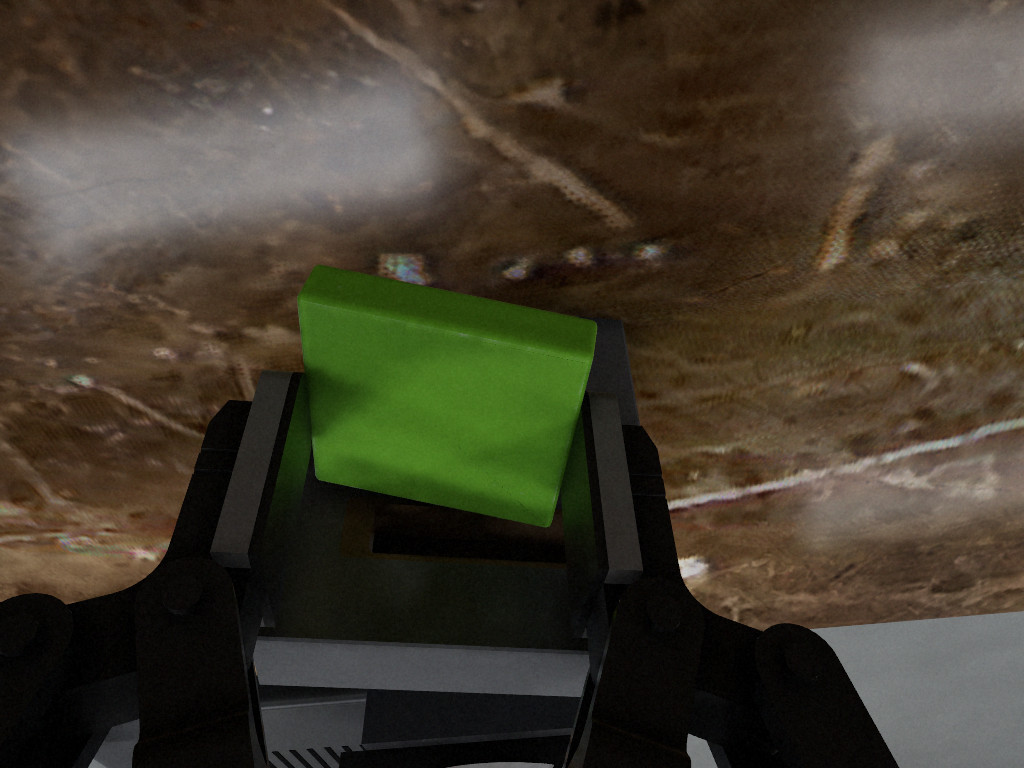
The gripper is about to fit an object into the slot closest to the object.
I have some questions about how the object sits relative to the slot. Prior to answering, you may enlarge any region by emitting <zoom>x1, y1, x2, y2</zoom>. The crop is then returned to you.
<zoom>160, 140, 700, 680</zoom>
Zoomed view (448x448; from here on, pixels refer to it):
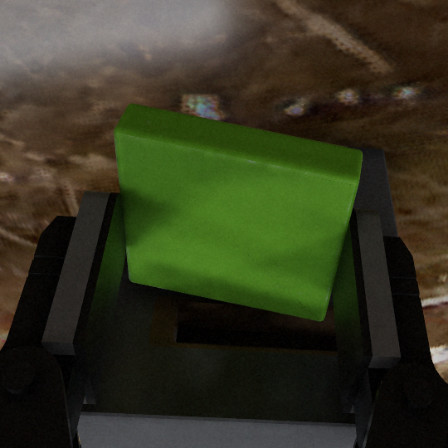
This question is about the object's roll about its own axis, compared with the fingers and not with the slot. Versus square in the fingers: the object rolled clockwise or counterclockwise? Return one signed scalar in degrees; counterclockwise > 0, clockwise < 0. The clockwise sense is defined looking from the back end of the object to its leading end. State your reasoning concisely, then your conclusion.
Across its leading end, its midline runs from [134, 267] to [326, 307]
Square in the fingers, that would run from [130, 282] to [326, 293]
So it's rolled about 10° clockwise
=> -10
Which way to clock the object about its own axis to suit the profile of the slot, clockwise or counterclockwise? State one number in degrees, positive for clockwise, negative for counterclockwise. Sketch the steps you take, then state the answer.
Across its leading end, its midline runs from [134, 267] to [326, 307]
Matched to the slot, that would run from [130, 281] to [326, 293]
So it's rolled about 10° clockwise
=> -10
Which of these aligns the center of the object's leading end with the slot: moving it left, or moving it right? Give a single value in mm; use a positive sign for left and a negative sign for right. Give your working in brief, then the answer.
Leading end at [229, 287], slot at [277, 327]
Gap along the axis ≈ 7.4 mm
Pushed straight in, it lands at [228, 305]
Its miss has a component of 52.1 px left
Scale that way ≈ 3.96 px/mm
Offset = 52.1 / 3.96 = 13.2 mm
=> -13.2
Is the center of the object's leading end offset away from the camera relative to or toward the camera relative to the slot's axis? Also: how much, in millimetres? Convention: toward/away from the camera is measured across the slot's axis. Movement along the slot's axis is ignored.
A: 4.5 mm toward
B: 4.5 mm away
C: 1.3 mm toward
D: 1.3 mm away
B
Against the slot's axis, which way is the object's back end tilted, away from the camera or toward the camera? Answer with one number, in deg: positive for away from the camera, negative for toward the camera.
-1
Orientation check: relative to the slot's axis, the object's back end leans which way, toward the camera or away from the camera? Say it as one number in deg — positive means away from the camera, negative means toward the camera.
-1
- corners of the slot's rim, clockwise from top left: [177, 301], [374, 313], [379, 353], [172, 342]
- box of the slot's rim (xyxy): [172, 301, 379, 353]
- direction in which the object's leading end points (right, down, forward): [-0.12, 0.69, 0.72]
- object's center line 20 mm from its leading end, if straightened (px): [235, 234]
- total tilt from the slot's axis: 1 deg
